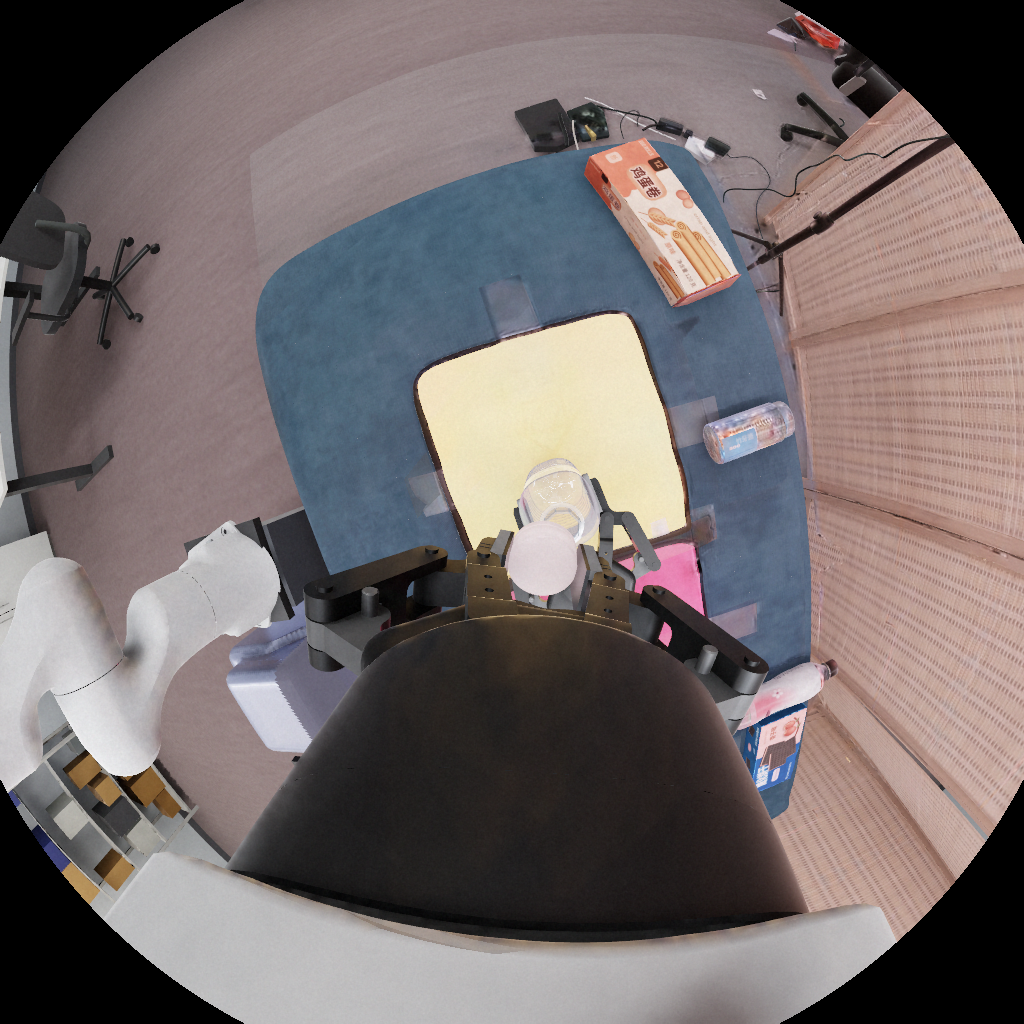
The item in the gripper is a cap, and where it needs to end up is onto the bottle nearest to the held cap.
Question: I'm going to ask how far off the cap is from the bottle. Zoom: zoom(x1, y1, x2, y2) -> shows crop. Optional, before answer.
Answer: zoom(510, 460, 650, 600)
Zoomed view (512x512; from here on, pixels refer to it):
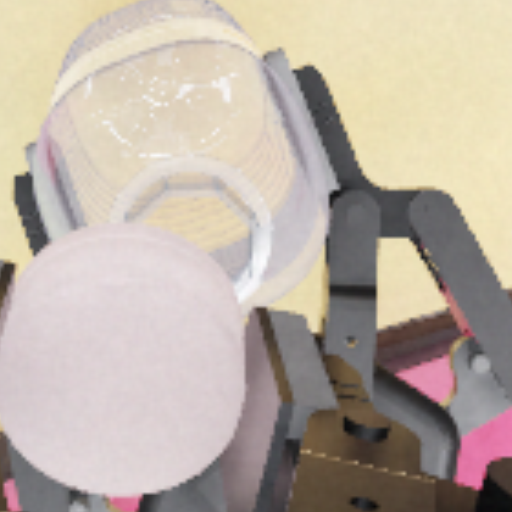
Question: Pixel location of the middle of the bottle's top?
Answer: [192, 257]
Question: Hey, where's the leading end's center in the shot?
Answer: [124, 331]
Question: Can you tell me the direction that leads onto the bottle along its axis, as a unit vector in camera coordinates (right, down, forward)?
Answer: [0.08, -0.21, 0.97]
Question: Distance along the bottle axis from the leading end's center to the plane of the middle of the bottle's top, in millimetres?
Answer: Can't tell exactly from this far: roughly 57 to 84 mm. A closer look would settle it.
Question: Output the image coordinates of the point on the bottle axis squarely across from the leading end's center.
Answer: [216, 389]
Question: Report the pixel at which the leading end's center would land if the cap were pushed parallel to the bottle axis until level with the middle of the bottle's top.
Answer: [123, 212]
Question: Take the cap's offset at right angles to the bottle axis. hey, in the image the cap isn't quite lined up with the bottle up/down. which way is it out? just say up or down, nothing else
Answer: up
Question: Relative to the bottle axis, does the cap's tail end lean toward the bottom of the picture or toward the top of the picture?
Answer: Down
